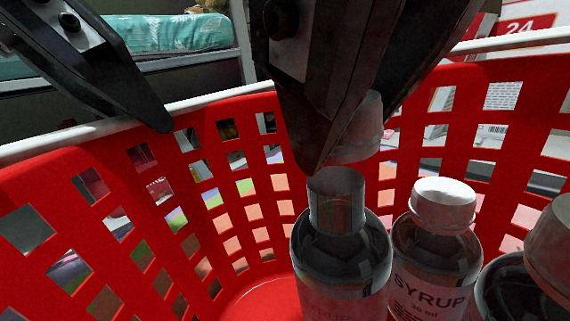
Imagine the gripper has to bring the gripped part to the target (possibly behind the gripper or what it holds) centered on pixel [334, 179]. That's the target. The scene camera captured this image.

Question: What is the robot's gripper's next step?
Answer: Move the gripped part 1.2 mm left and 2.0 mm closer to the camera. Then guide it straight on.
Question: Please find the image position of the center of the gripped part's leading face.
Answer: (336, 146)
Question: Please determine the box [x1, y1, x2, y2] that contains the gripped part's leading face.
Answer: [296, 131, 380, 166]
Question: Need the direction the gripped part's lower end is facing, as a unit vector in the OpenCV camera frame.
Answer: [0.16, 0.88, 0.45]
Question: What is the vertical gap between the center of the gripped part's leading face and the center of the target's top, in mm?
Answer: 12.2
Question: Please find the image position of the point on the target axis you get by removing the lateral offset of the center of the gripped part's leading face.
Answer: (332, 148)
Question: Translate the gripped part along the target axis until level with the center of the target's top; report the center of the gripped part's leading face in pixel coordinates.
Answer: (337, 176)
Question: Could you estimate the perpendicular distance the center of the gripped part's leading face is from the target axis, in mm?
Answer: 2.4
